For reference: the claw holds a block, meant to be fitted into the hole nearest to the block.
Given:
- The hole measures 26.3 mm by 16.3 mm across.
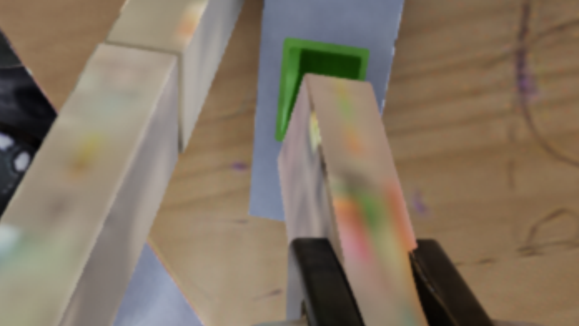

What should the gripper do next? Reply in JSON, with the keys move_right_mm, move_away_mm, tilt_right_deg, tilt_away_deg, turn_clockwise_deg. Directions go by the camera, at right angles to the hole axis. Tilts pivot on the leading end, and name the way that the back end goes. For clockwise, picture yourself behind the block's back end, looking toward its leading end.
{"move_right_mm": -2.0, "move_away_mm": 2.4, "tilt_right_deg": -14, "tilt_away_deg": 5, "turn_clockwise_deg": -10}
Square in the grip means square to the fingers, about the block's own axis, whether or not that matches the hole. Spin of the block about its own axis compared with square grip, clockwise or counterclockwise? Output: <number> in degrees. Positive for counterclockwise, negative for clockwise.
-9
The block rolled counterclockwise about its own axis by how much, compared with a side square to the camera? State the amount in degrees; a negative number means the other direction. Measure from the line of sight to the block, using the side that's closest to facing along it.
-24
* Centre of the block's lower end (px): [322, 122]
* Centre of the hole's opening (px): [319, 97]
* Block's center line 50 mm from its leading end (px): [352, 287]
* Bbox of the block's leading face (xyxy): [276, 71, 372, 169]
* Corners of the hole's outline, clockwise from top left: [289, 46], [362, 57], [347, 145], [281, 134]
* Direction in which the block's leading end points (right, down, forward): [0.00, -0.66, 0.75]
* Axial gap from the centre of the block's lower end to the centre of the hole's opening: 11 mm
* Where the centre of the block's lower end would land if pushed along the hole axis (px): [329, 91]
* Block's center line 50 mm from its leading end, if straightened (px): [283, 291]
